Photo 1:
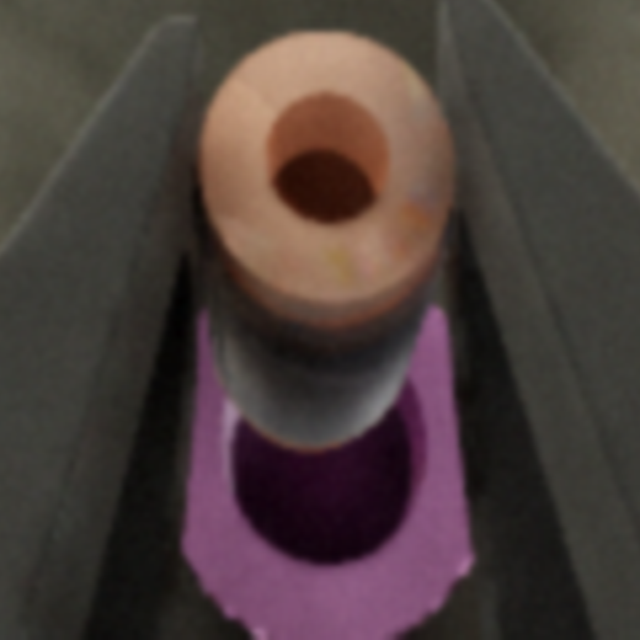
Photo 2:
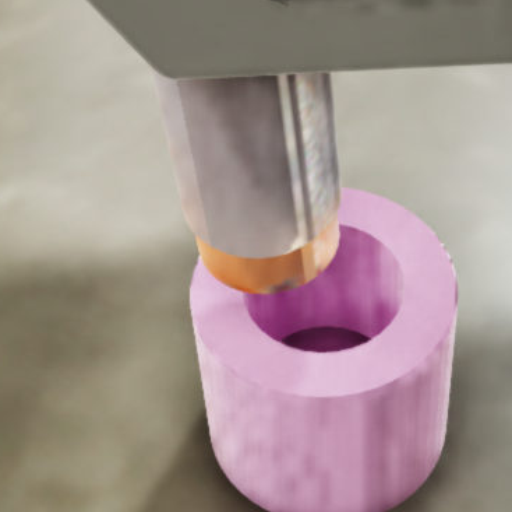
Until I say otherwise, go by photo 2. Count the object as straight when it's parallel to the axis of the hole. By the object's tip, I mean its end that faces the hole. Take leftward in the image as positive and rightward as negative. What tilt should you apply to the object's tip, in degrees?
3°

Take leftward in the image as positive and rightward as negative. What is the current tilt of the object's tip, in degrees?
-3°

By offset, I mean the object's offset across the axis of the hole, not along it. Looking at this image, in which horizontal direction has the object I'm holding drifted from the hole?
To the left.

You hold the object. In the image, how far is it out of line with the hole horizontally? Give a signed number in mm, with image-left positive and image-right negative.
+6.1 mm

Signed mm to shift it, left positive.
-6.1 mm

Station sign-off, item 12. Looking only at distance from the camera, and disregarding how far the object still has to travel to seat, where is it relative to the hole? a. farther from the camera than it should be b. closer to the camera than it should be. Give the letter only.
b
